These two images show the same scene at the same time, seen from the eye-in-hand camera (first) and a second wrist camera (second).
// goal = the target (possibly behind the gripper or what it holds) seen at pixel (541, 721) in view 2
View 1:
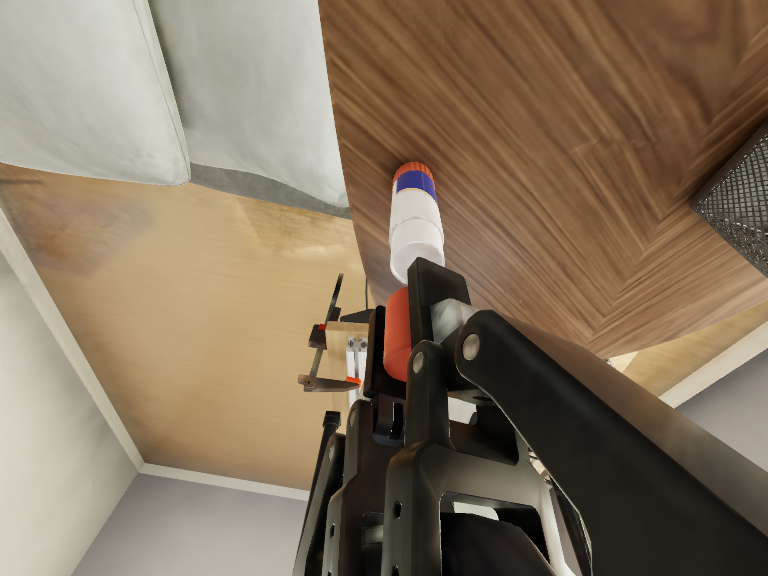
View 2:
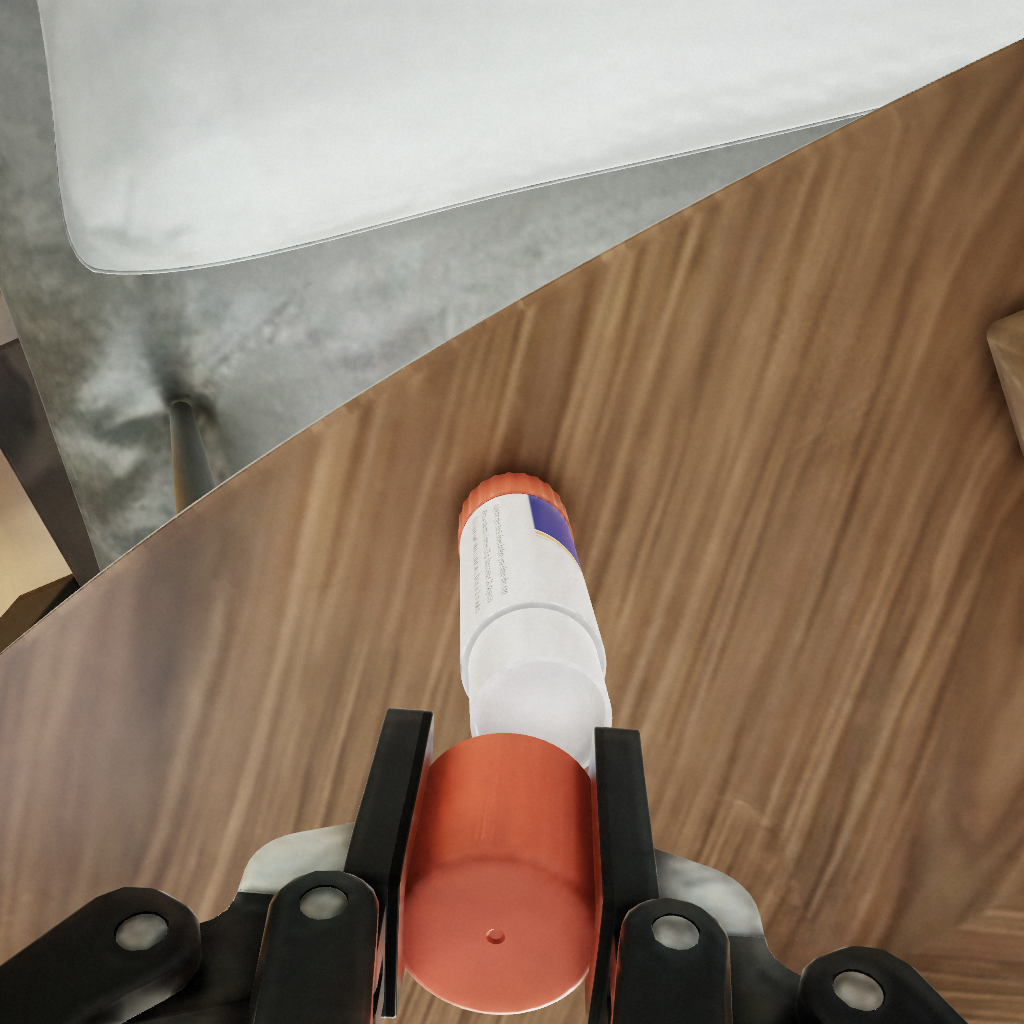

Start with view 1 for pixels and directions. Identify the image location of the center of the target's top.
[417, 264]

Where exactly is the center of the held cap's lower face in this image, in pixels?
[420, 308]

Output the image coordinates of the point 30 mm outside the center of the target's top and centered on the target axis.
[420, 313]

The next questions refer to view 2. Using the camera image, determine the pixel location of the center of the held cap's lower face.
[507, 810]

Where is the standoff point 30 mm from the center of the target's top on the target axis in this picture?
[557, 830]

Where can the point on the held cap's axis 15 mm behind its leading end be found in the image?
[501, 878]

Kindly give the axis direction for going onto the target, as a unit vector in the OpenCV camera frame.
[-0.05, -0.32, 0.95]

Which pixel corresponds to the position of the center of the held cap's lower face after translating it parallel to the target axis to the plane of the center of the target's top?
[502, 743]

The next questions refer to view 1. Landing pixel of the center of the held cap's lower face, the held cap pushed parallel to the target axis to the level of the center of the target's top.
[418, 278]

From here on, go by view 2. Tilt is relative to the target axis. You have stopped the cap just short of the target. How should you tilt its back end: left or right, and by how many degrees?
Right, 6.4°

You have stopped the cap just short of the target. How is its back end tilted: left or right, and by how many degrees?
Left, 6.4°

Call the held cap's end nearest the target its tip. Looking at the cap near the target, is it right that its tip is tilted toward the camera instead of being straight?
Yes

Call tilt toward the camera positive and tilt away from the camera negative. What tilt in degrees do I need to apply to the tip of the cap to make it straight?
-2.4°

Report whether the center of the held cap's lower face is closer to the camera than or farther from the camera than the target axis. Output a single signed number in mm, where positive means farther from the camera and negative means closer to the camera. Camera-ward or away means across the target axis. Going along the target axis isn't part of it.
+3.2

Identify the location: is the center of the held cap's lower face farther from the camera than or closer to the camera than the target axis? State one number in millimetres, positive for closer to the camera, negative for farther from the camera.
-3.2
